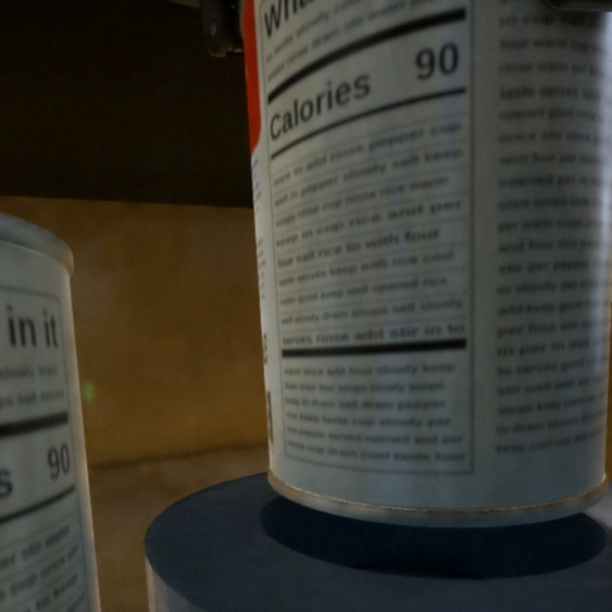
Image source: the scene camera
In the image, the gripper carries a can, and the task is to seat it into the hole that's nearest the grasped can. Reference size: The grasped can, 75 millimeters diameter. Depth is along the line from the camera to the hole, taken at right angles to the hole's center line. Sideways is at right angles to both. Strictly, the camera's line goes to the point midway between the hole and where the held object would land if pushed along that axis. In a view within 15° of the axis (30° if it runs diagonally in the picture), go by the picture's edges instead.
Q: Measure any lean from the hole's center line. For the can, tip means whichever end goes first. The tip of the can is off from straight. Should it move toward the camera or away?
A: toward
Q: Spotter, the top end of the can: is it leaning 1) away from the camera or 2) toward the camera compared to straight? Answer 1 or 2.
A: 2
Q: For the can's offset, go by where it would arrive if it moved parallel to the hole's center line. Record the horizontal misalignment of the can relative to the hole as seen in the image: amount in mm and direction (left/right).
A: 2 mm right
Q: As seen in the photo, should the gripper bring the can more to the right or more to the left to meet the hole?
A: It should bring it more to the left.
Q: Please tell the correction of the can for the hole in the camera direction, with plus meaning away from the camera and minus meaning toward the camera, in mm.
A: -4 mm
